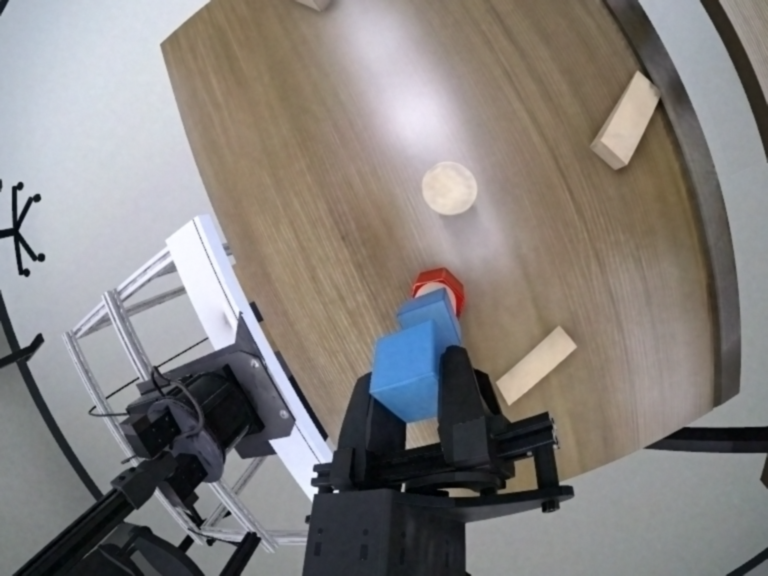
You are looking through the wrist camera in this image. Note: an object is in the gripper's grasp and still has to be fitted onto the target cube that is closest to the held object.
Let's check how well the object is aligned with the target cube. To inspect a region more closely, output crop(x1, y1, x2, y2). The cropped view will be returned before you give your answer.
crop(340, 290, 520, 470)
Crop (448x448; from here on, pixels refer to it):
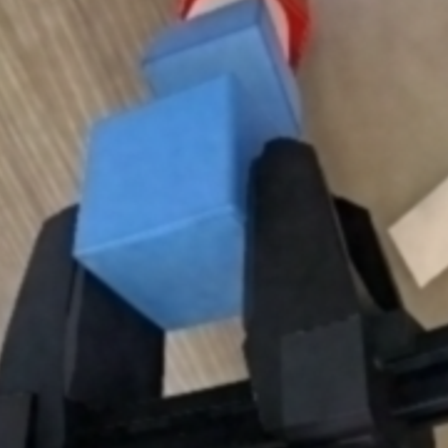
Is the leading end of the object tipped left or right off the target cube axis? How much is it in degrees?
Left, 9 degrees
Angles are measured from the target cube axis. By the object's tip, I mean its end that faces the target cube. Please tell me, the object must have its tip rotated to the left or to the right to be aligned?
To the right.
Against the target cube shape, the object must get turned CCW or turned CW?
CW
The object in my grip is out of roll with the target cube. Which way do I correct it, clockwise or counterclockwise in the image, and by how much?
Clockwise, by 7°.
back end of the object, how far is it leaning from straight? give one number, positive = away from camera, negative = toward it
+25°
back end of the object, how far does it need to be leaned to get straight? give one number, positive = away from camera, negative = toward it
-25°
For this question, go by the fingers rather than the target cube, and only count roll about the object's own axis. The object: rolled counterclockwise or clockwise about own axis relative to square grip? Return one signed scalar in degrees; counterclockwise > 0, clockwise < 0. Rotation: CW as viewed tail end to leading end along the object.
-3
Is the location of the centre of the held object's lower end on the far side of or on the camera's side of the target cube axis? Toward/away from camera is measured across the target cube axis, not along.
Camera's side
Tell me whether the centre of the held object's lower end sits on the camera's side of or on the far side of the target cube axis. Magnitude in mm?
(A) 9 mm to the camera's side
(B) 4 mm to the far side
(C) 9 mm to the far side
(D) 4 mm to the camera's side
D
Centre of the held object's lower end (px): (200, 145)
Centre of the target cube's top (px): (221, 101)
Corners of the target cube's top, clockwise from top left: (138, 63), (259, 20), (303, 139), (185, 176)
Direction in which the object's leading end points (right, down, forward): [0.08, -0.65, 0.76]
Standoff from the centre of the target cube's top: 33 mm
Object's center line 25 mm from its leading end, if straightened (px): (185, 209)
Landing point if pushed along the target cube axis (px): (214, 83)
